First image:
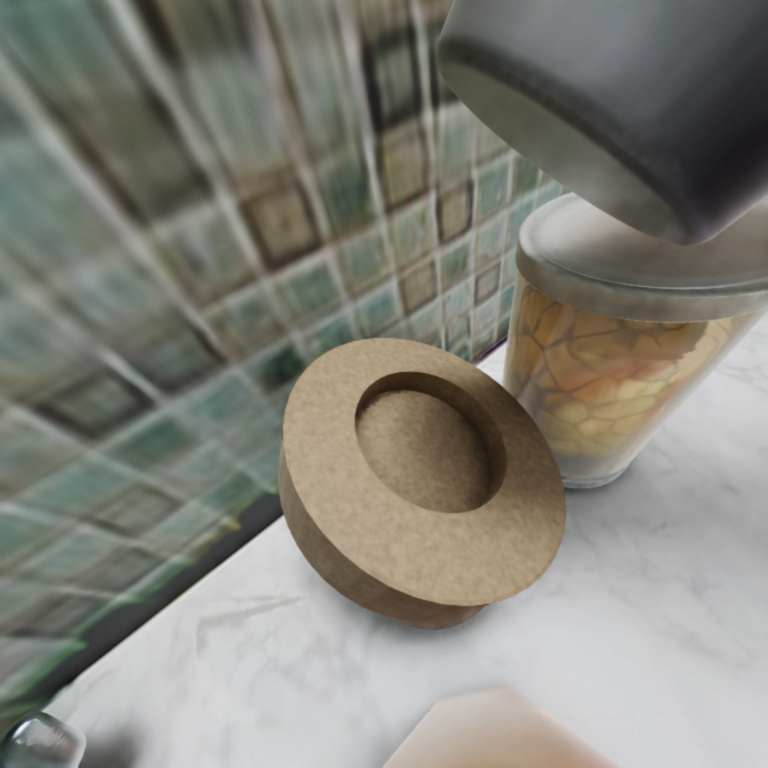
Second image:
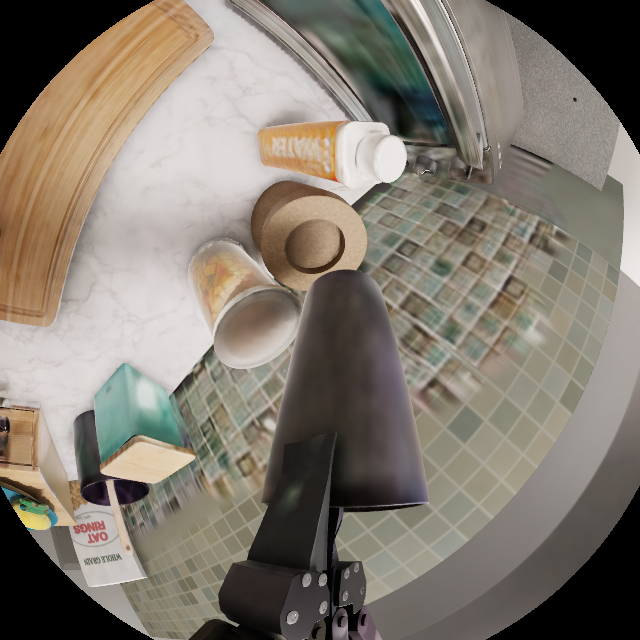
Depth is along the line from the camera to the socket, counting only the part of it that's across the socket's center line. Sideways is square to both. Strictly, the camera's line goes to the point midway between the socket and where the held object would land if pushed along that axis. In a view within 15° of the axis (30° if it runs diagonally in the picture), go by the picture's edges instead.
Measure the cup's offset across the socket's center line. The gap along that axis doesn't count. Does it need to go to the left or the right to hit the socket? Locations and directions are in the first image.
right
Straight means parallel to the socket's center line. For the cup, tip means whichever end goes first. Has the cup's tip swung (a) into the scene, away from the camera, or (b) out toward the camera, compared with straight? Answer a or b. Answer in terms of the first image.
b
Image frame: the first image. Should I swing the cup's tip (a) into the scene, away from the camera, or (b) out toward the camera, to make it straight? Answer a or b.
a
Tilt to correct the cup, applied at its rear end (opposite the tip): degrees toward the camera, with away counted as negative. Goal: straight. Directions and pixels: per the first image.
8°
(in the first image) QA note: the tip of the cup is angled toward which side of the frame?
Left
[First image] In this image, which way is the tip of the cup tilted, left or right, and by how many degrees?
Left, 8 degrees
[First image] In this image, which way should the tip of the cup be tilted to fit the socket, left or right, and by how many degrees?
Right, 8 degrees
